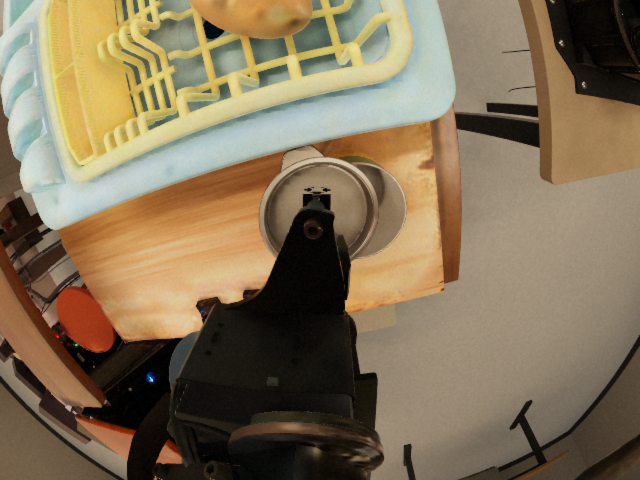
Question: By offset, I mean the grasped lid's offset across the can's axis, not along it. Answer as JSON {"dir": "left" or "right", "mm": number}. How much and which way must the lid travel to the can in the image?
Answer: {"dir": "right", "mm": 20.8}
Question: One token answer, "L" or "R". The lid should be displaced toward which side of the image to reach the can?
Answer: R
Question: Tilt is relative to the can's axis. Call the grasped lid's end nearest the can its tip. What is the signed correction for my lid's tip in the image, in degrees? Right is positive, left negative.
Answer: 10°
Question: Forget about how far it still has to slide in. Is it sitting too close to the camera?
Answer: Yes
